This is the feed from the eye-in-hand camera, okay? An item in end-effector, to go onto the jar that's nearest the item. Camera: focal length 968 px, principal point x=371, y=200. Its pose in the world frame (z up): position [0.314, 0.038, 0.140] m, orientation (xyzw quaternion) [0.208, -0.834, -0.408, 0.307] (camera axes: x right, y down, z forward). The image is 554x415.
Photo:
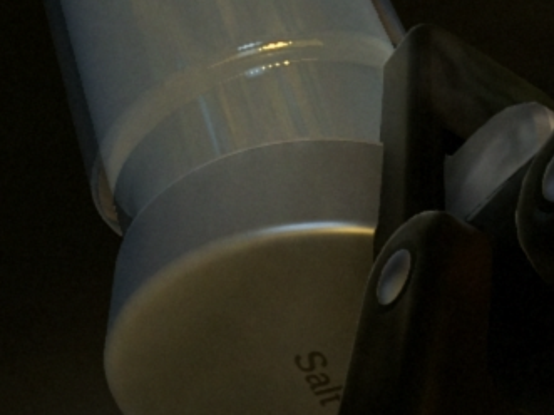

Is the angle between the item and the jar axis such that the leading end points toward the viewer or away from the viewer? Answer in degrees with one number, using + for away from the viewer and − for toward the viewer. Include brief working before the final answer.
If it were straight, the item would be seen about 65° from end-on
It's seen about 49° from end-on
Its back end leans 65 - 49 = 16° toward the viewer, so its leading end points away from the viewer
Final answer: 16

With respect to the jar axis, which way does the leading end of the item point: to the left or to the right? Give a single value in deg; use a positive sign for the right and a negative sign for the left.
12

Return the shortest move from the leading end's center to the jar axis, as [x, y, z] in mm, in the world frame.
[-0.3, 0.1, 0.0]

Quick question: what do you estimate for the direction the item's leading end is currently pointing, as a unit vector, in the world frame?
[-0.35, 0.04, -0.94]

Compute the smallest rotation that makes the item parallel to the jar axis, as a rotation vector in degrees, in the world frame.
[-3, -21, 0]
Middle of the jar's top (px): x=275, y=170
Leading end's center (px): x=315, y=281
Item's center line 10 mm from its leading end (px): x=319, y=352
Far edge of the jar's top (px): x=302, y=244
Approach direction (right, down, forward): [-0.34, -0.81, 0.48]
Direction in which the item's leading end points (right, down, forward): [-0.09, -0.70, 0.71]
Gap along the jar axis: 16.2 mm
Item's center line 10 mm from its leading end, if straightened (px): x=344, y=359
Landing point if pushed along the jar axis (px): x=273, y=169
